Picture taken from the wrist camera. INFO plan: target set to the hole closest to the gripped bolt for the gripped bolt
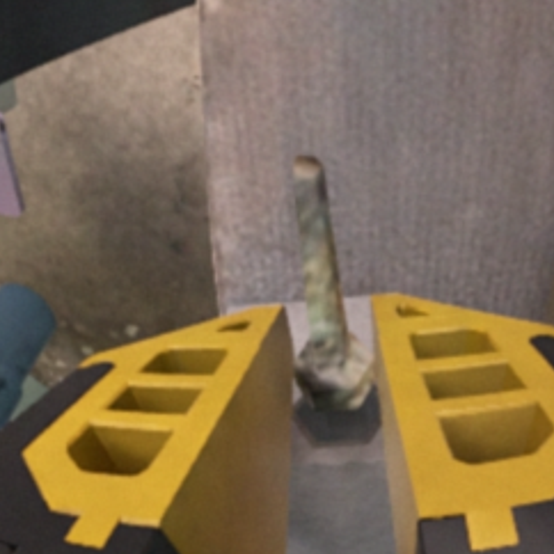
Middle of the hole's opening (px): (340, 409)
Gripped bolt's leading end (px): (335, 381)
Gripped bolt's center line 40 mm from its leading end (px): (300, 201)
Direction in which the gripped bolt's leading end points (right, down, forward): [0.11, 0.88, 0.47]
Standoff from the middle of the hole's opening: 15.8 mm
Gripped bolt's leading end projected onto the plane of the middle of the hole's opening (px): (345, 433)
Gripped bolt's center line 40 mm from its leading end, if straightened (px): (303, 186)
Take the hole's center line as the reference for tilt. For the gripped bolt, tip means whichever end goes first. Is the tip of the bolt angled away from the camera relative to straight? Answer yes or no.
yes
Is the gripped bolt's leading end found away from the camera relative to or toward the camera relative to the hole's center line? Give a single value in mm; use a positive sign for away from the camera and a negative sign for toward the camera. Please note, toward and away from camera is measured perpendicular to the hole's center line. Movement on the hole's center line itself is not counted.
-7.1
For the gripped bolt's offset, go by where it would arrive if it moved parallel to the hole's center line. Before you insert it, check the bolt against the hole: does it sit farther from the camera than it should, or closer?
Closer
